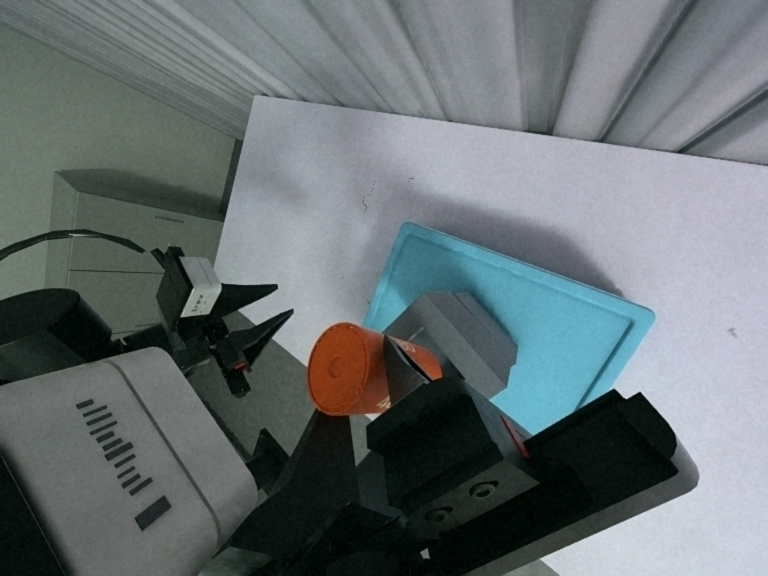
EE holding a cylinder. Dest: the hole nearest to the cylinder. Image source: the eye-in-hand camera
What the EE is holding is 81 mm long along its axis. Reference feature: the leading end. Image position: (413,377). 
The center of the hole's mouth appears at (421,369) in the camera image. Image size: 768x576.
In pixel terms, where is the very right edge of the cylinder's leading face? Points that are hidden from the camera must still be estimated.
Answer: (442,382)

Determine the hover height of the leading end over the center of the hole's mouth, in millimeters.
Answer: 17.2

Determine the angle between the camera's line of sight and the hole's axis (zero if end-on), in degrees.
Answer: 27

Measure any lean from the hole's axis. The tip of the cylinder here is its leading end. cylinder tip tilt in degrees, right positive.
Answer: 9

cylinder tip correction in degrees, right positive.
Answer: -9

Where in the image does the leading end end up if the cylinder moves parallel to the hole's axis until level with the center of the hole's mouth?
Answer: (421,370)

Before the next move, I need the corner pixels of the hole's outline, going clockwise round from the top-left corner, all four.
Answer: (382,361), (422,326), (466,379), (419,413)

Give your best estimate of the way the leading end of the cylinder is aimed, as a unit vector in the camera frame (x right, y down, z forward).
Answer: [0.59, 0.33, 0.74]

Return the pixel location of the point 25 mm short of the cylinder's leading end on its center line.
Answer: (395,374)

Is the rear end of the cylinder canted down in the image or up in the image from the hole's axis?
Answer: up
